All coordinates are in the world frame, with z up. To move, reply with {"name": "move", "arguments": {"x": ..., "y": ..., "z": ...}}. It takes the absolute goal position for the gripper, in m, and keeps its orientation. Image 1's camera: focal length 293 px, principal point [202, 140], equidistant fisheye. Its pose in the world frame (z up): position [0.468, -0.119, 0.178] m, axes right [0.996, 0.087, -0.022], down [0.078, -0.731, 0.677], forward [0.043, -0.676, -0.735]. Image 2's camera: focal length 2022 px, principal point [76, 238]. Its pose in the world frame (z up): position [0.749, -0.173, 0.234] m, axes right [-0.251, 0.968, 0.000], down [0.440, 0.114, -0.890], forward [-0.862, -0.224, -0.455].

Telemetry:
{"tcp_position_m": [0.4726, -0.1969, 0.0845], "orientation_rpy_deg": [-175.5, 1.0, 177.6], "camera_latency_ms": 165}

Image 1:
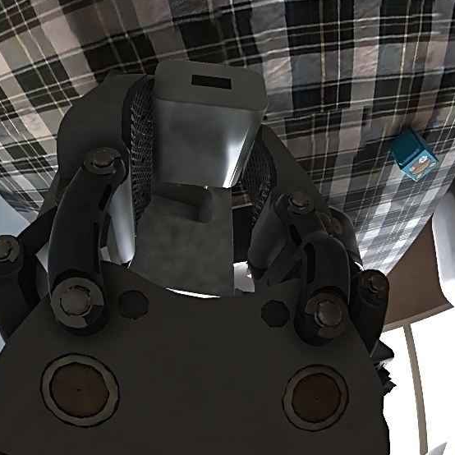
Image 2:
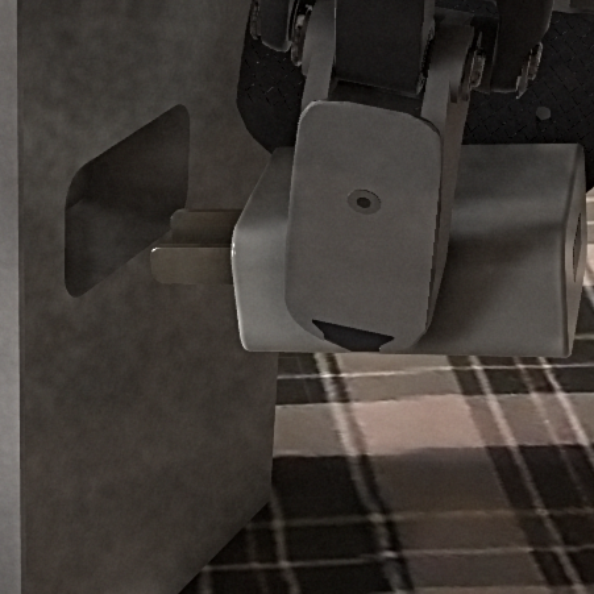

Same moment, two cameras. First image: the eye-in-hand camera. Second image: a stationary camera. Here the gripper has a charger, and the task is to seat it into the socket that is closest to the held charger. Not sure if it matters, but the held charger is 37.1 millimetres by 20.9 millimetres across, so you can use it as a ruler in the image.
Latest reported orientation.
[-175.5, 1.0, 177.6]
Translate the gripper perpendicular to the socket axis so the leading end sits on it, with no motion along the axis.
{"name": "move", "arguments": {"x": 0.4682, "y": -0.1955, "z": 0.0886}}
